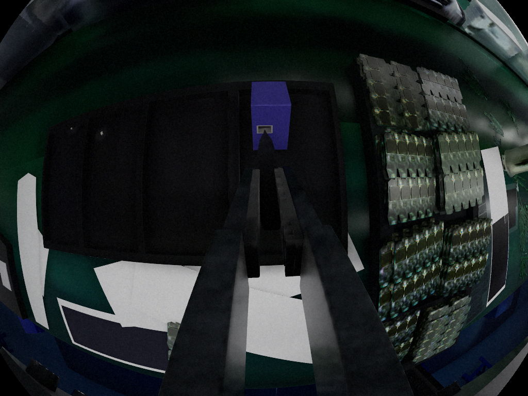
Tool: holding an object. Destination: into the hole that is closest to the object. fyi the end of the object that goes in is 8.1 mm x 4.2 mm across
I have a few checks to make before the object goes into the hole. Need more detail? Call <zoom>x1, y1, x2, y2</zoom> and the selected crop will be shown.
<zoom>210, 80, 310, 180</zoom>
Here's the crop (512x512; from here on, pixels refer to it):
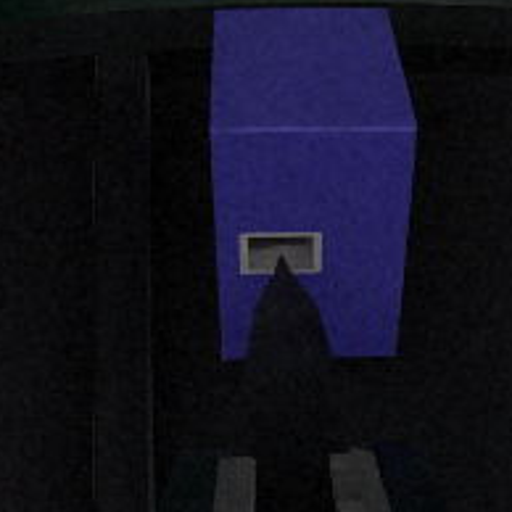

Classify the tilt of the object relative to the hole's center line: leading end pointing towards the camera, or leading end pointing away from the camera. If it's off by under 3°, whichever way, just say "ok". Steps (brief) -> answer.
If it were straight, the object would be seen about 38° from end-on
It's seen about 14° from end-on
Its back end leans 38 - 14 = 24° towards the camera, so its leading end points away from the camera
=> Away

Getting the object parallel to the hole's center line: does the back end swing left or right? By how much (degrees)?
0°

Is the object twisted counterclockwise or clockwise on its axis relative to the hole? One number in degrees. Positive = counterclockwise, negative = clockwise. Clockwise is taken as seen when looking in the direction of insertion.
1

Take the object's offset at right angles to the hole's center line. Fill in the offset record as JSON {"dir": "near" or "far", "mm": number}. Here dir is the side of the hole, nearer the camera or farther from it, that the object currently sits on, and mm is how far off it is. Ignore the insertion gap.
{"dir": "near", "mm": 2.8}
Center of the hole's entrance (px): (280,253)
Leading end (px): (281,261)
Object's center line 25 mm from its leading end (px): (282,303)
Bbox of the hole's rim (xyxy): [247, 236, 313, 270]
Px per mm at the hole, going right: 6.1
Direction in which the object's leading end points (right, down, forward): [0.00, -0.53, 0.85]
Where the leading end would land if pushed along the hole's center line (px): (280,240)
